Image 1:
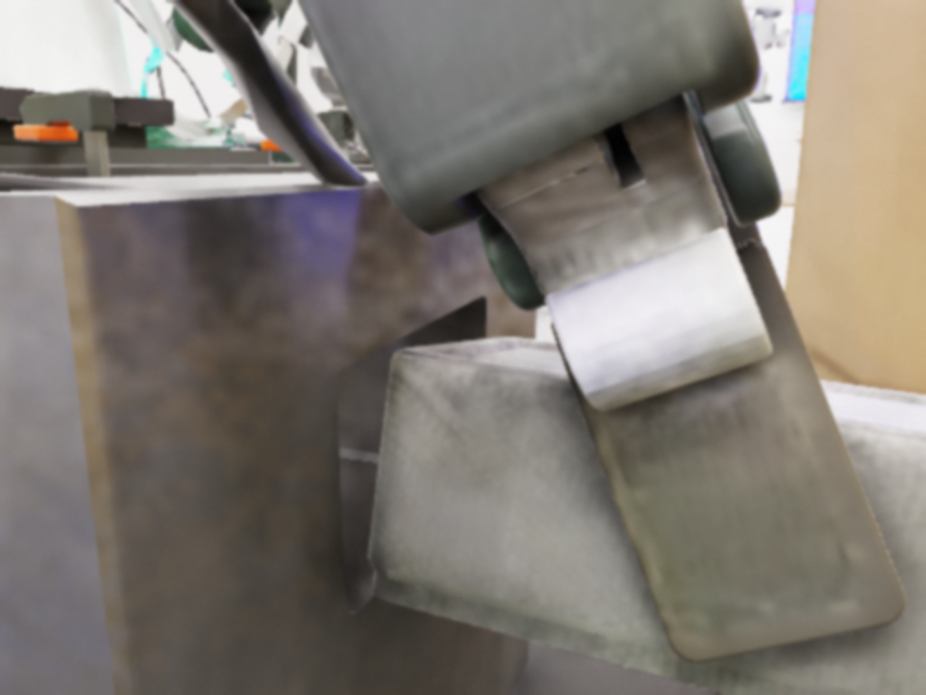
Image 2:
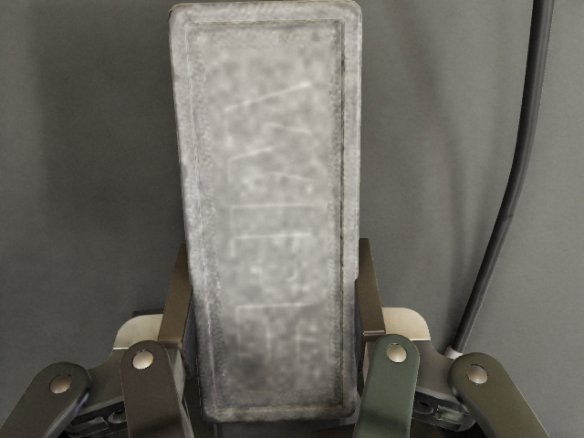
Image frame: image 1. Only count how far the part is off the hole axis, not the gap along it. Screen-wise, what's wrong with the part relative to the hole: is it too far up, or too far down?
It's too far down on the screen.
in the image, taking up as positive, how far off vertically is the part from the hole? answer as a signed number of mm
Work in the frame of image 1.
-1.0 mm
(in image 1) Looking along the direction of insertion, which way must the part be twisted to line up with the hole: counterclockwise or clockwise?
counterclockwise
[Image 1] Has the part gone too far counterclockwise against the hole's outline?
No
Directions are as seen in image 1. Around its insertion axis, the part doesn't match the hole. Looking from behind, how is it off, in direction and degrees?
Clockwise by 11°
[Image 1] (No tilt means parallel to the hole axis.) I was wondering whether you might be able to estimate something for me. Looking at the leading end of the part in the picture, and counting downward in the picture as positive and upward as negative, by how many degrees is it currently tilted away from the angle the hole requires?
-3°
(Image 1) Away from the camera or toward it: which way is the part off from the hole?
away
